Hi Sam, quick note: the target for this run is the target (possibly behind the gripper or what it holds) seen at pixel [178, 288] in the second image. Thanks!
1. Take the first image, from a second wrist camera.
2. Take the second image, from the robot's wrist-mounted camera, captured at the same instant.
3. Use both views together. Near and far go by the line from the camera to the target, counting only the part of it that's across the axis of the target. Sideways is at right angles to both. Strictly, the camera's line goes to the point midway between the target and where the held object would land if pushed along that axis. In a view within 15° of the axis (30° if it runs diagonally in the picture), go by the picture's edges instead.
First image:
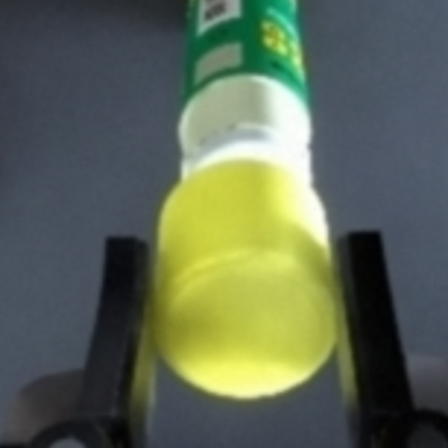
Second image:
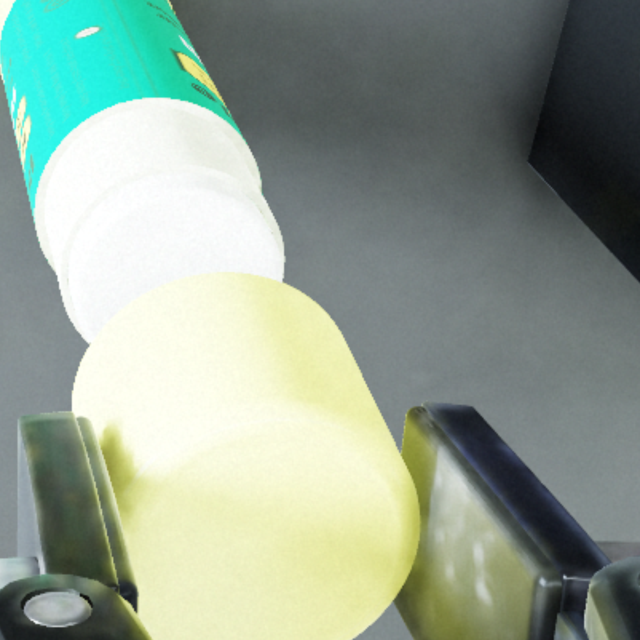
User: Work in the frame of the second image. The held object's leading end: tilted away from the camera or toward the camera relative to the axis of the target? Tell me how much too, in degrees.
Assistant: Toward, 0.5°

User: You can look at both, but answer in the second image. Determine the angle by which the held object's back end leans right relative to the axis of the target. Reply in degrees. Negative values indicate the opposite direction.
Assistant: -0.8

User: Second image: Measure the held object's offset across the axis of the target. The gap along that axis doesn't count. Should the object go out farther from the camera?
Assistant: No

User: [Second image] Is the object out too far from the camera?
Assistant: Yes
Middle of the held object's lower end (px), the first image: (242, 229)
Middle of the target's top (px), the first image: (246, 193)
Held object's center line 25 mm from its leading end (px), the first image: (245, 314)
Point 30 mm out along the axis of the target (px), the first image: (249, 283)
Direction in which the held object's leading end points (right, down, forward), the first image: [0.00, -0.51, 0.86]
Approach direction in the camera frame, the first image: [0.01, -0.52, 0.86]
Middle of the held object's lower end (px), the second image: (212, 399)
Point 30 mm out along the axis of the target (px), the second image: (224, 411)
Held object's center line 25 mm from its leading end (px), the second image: (255, 526)
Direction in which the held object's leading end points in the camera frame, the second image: [-0.03, -0.50, 0.87]
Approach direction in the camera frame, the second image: [-0.04, -0.48, 0.87]
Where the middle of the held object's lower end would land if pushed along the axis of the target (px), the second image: (184, 322)
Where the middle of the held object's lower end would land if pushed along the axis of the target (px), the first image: (241, 175)
